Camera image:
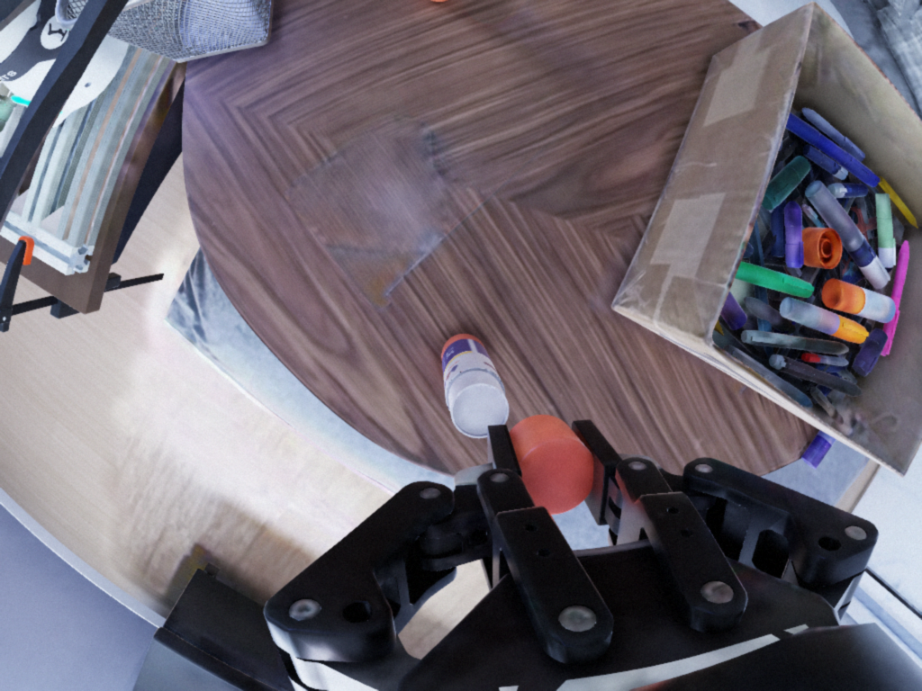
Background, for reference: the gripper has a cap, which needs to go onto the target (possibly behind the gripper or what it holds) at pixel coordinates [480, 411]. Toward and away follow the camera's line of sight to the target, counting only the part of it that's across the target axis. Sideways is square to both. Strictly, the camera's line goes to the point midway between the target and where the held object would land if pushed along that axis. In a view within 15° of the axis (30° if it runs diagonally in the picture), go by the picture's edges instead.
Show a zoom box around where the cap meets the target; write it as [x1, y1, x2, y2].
[400, 360, 610, 570]
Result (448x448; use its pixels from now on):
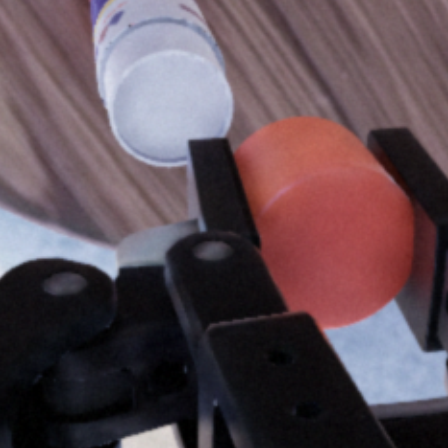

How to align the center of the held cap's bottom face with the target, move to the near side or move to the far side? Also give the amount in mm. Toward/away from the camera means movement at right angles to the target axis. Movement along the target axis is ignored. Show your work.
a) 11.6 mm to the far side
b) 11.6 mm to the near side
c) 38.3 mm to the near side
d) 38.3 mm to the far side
Leading end at [298, 192], target at [171, 109]
Gap along the axis ≈ 28.2 mm
Pushed straight on, it lands at [266, 131]
Its miss has a component of 55.8 px to the far side
Scale that way ≈ 4.79 px/mm
Offset = 55.8 / 4.79 = 11.6 mm
Final answer: b

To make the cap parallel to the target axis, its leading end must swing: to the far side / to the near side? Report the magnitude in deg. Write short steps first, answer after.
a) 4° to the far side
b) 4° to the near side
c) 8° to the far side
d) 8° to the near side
If it were straight, the cap would be seen about 28° from end-on
It's seen about 24° from end-on
Its back end leans 28 - 24 = 4° to the near side, so its leading end points to the far side
Final answer: b

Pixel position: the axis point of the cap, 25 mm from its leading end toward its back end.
[334, 251]

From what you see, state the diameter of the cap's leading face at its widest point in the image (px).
160 px

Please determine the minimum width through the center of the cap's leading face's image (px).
143 px

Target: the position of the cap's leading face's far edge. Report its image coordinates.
[324, 257]

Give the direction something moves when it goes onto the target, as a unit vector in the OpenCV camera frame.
[-0.06, -0.21, 0.97]

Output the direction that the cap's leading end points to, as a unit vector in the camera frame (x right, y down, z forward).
[-0.05, -0.14, 0.99]
